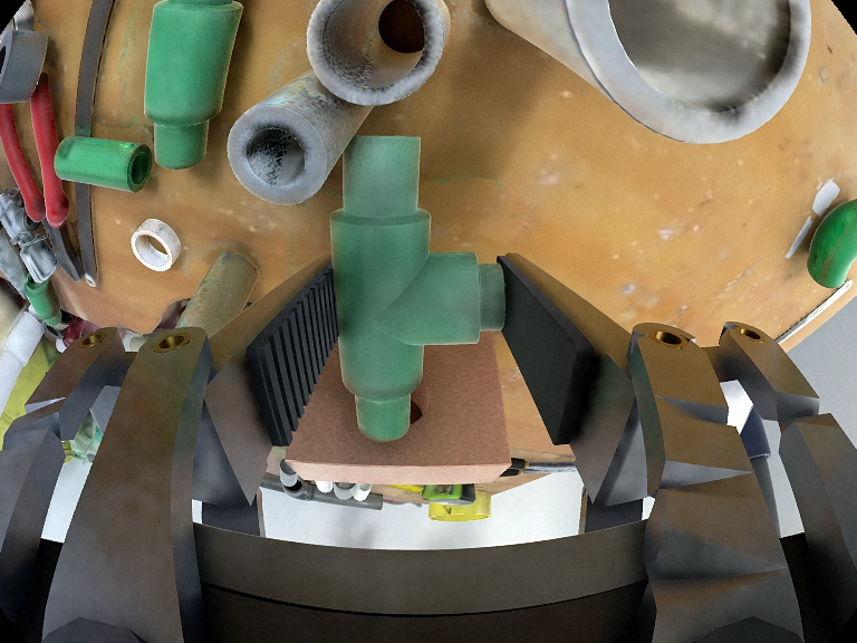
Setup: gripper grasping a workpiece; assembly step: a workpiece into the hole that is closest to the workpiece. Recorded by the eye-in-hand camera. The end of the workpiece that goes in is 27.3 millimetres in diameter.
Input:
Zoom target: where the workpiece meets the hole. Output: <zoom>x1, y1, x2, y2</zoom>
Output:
<zoom>210, 163, 690, 643</zoom>
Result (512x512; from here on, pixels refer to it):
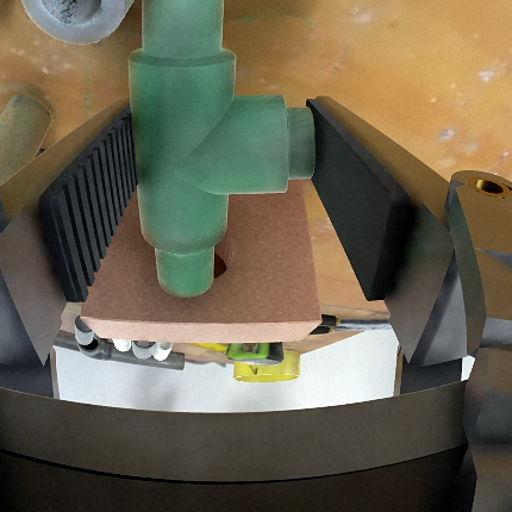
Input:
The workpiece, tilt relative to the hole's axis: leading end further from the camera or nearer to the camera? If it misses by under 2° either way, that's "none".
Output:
Nearer
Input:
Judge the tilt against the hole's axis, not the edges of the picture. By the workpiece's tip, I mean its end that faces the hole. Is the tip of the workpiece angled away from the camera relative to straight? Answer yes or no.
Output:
no
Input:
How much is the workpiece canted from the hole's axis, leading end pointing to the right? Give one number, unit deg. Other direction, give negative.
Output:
+1
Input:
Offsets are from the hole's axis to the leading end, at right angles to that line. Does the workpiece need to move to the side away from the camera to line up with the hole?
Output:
Yes
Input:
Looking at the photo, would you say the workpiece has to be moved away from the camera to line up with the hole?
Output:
Yes
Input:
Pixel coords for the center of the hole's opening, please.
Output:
(196, 247)
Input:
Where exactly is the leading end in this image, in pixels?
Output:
(185, 277)
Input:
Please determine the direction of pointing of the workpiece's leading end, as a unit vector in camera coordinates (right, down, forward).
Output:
[-0.04, 0.86, 0.50]
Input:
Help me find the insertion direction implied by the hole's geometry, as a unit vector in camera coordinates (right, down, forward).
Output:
[-0.09, 0.61, 0.78]
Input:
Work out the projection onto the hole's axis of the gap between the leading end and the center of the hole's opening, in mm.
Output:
5.6 mm
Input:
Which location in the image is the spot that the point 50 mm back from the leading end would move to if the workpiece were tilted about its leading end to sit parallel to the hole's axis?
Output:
(182, 202)
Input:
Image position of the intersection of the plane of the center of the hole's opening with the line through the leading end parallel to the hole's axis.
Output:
(186, 283)
